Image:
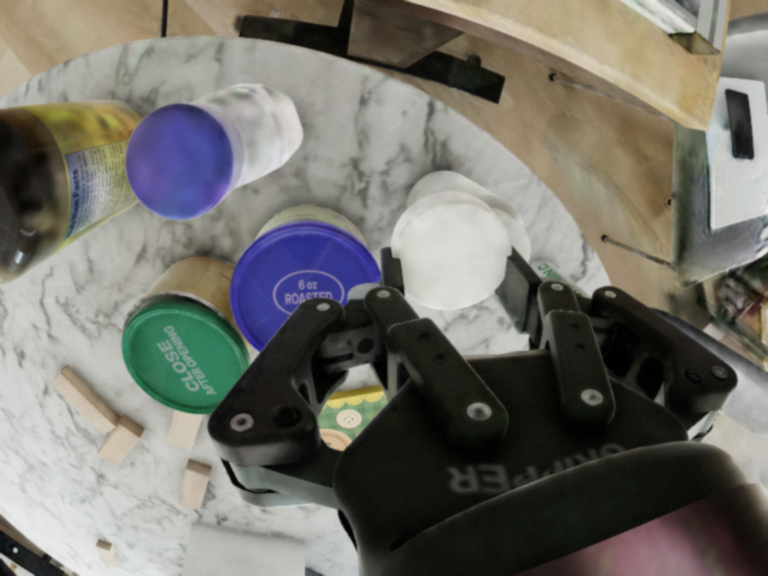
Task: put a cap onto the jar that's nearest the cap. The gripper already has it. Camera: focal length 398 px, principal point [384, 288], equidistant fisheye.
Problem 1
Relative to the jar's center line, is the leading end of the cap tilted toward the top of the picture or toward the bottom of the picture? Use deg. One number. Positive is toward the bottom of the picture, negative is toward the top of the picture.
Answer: -4
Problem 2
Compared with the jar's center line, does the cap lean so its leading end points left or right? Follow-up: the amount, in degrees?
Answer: right, 4°
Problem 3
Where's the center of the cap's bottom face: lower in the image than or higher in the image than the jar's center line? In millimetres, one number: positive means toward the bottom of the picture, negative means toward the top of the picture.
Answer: -10.3
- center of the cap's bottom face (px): [447, 245]
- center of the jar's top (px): [492, 256]
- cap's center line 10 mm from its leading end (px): [452, 255]
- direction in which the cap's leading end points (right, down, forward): [-0.04, -0.48, 0.87]
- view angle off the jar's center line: 30°
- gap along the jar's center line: 12.8 mm
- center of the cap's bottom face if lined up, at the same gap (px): [502, 266]
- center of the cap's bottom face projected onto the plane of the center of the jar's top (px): [440, 235]
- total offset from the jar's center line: 27.6 mm
